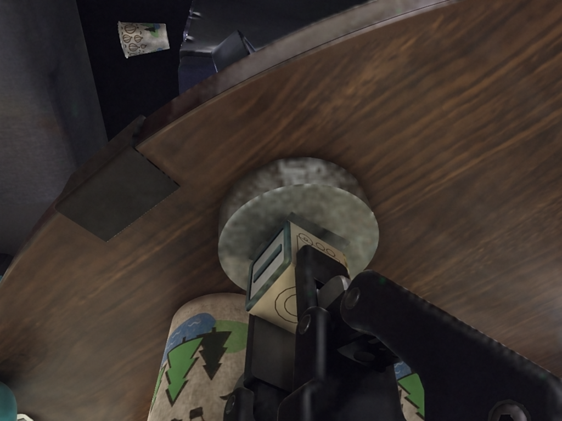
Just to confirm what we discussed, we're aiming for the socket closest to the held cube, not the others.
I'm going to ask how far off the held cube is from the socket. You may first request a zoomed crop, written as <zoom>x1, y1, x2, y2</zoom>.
<zoom>180, 120, 400, 340</zoom>
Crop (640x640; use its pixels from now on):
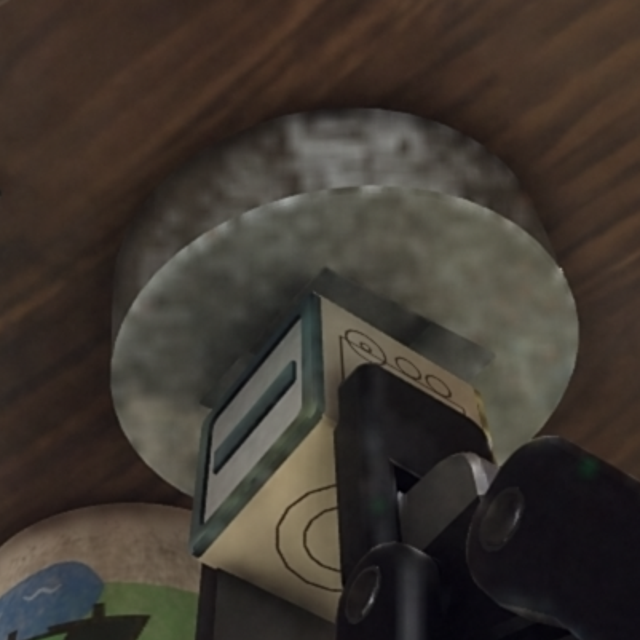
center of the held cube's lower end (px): (339, 405)
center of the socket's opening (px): (348, 379)
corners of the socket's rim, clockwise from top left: (323, 265), (498, 354), (368, 475), (197, 403)
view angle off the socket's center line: 46°
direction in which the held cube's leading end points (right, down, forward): [0.00, -0.49, 0.87]
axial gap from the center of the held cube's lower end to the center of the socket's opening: 6 mm
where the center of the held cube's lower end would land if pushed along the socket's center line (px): (335, 379)

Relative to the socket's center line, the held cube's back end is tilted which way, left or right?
left

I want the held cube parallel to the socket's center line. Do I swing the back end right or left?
right

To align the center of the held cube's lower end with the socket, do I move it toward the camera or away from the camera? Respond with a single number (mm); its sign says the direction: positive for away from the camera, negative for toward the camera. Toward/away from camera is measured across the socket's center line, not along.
0

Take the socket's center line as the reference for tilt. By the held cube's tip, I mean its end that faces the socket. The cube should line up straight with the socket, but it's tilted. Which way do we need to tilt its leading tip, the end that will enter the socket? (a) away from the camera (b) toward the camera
b

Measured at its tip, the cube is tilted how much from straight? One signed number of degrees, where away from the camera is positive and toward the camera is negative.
+11°

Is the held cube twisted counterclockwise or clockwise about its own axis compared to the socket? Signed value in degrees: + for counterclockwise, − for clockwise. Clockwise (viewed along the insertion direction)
1

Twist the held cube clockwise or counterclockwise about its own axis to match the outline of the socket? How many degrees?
clockwise, 1°
